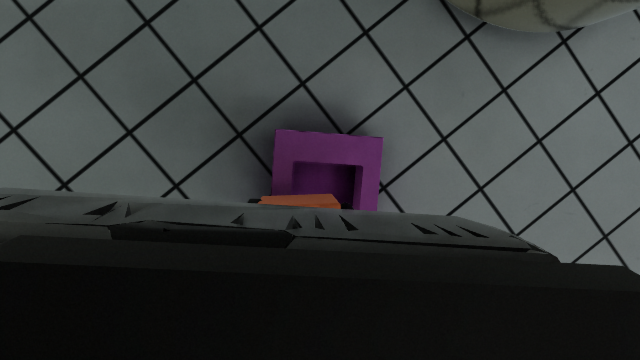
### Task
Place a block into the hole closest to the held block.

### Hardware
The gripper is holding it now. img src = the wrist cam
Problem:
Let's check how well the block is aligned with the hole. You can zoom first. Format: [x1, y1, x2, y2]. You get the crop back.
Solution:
[150, 70, 380, 300]
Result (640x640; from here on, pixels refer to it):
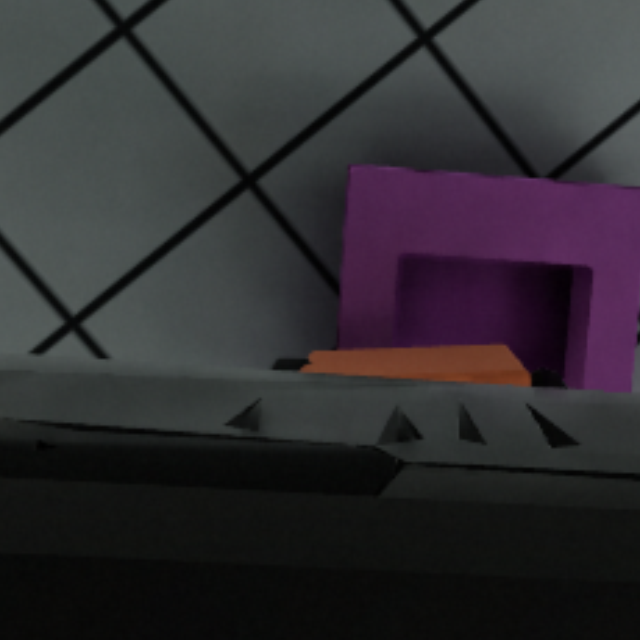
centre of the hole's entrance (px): (489, 354)
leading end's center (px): (412, 442)
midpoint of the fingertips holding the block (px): (418, 411)
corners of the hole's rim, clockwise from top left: (398, 252), (594, 266), (577, 453), (384, 442)
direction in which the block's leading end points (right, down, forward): [-0.07, -0.09, 0.99]
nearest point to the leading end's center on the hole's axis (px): (495, 363)
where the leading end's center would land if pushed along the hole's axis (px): (409, 429)
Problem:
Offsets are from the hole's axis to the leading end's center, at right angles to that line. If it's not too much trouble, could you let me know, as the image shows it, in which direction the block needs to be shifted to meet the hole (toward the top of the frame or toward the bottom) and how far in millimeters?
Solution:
Toward the top of the frame, 14 mm
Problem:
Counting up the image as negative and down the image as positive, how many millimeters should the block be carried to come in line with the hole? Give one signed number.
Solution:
-14 mm
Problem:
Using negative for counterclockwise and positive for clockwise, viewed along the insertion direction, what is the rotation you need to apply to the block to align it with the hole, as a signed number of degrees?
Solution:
+6°
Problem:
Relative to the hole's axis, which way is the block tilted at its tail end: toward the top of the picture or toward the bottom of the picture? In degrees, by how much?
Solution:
1° up
